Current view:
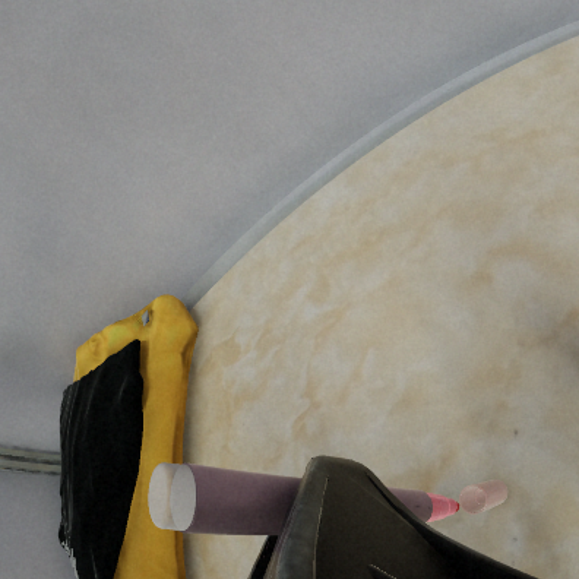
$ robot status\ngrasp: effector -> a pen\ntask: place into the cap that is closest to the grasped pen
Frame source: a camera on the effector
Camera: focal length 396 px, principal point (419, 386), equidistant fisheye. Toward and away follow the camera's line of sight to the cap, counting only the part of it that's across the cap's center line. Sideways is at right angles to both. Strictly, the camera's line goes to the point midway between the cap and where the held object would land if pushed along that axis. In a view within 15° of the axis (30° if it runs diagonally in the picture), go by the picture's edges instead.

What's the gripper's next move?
Swing the pen's tail end 7° toward the bottom of the picture and 7° toward the viewer, pivoting on its leading end. Then push it straight in.
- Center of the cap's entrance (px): (473, 499)
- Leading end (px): (457, 506)
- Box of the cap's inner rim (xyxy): [460, 486, 485, 512]
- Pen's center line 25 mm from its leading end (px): (419, 507)
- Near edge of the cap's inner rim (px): (485, 495)
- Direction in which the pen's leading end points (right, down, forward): [0.54, 0.24, 0.81]
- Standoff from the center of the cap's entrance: 23 mm
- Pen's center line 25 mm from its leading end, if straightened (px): (430, 515)
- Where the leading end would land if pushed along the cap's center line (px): (474, 500)
